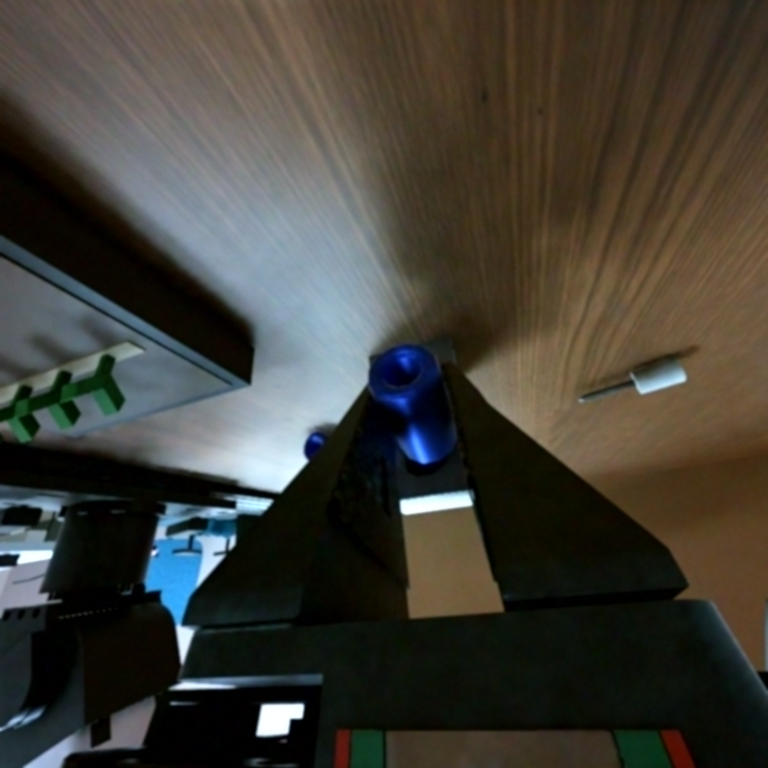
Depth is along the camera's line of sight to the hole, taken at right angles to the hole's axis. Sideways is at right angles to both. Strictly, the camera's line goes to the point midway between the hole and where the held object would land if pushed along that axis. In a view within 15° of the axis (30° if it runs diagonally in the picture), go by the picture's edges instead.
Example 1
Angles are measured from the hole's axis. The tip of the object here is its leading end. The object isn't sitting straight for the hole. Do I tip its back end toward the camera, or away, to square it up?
Toward

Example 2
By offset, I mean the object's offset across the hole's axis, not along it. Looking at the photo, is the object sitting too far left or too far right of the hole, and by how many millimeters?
Too far right, 4.4 mm
